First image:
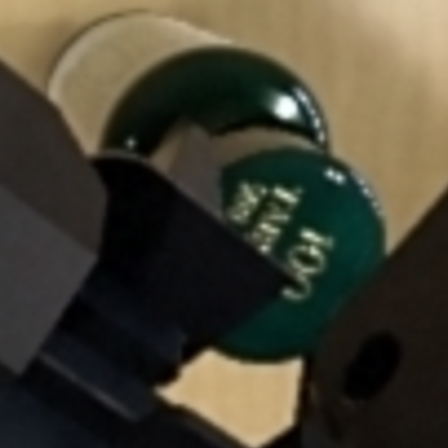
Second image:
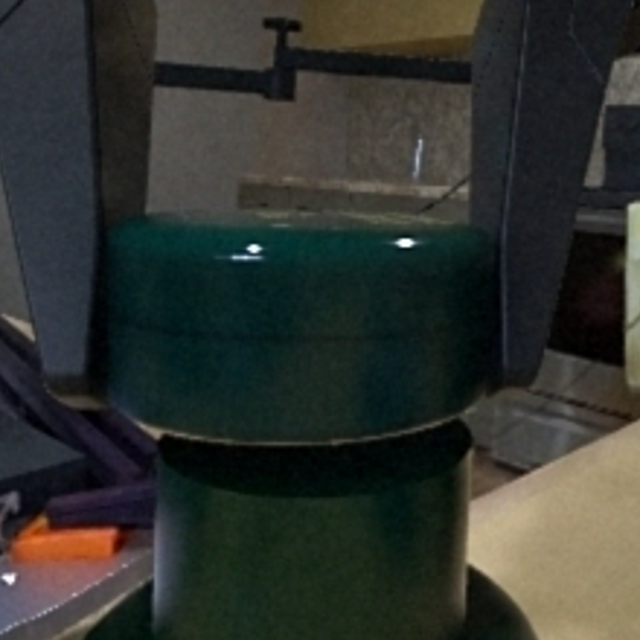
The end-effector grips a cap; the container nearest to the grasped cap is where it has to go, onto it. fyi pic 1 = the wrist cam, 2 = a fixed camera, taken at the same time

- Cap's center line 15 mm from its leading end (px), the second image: (311, 247)
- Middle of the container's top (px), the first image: (259, 196)
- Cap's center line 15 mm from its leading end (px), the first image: (278, 257)
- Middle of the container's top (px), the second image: (321, 432)
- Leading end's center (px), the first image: (250, 232)
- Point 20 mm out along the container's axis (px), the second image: (329, 237)

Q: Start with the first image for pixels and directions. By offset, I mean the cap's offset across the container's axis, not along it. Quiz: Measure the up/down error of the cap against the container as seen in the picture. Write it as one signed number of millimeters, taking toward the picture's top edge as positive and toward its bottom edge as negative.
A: -5.8 mm

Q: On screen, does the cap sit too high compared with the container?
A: No
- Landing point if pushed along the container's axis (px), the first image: (244, 227)
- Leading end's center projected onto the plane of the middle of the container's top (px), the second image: (306, 412)

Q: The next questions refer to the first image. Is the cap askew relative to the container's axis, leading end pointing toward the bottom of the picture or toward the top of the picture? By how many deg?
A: Up, 1°
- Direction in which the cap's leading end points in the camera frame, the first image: [-0.25, -0.09, 0.97]
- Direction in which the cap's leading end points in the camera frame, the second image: [-0.04, 1.00, 0.05]
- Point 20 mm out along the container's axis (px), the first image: (298, 225)
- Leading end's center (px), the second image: (307, 383)

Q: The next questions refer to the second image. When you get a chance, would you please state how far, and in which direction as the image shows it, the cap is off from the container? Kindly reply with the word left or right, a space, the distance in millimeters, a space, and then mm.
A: left 1.7 mm

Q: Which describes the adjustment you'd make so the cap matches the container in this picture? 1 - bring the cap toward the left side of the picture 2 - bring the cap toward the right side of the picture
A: 2

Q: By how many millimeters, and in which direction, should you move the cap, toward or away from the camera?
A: 6.2 mm toward the camera

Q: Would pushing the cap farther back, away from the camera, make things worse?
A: Yes
